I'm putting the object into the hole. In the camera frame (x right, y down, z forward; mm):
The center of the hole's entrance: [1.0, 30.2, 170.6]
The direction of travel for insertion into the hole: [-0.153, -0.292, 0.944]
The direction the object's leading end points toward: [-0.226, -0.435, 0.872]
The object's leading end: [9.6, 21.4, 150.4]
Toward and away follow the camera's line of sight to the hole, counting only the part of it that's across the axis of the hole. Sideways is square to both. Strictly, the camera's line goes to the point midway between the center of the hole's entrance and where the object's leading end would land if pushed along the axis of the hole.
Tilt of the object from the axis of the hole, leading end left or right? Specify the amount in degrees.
1° left
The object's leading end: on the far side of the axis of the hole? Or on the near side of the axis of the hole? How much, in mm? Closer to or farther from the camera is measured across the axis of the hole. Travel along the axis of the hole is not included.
11 mm to the near side
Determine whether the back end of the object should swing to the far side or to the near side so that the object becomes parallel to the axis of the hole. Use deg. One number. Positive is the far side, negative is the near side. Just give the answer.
-10
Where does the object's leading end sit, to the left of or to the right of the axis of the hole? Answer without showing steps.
Right
